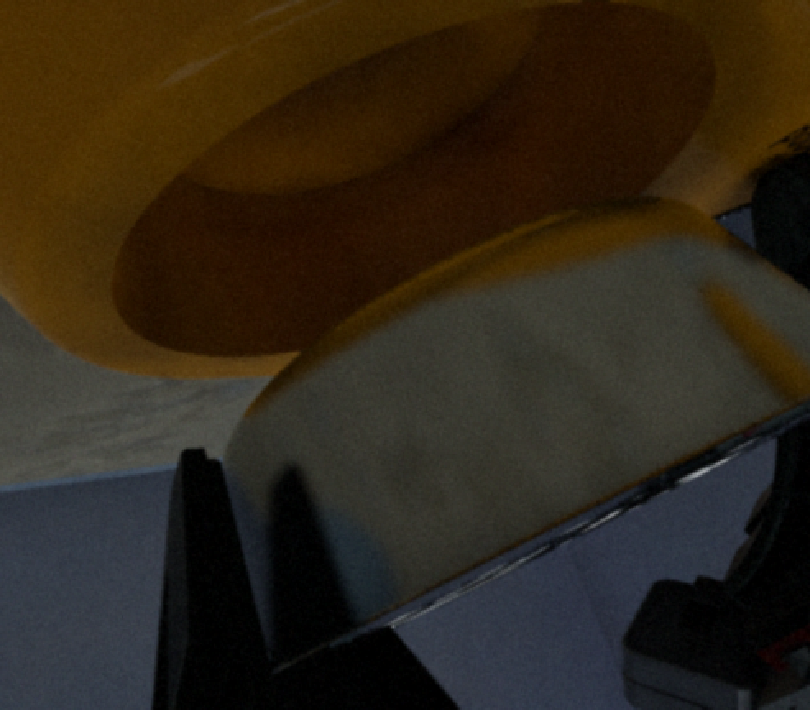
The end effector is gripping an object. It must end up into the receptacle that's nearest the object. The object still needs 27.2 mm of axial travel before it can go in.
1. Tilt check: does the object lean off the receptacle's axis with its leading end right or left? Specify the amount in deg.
8° left

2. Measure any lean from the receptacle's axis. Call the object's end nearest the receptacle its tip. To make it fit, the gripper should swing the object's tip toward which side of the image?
Right

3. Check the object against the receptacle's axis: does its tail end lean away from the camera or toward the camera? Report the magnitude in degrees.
2° toward

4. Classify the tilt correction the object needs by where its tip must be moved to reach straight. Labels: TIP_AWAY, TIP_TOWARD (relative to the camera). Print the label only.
TIP_TOWARD
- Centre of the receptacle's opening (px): [410, 232]
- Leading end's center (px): [448, 349]
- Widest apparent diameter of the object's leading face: 498 px
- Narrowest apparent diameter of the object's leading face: 140 px
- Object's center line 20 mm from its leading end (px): [497, 436]
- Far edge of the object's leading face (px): [468, 396]
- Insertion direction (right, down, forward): [-0.31, -0.91, 0.29]
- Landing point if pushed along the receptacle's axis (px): [402, 234]
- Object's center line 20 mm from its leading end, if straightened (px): [484, 442]
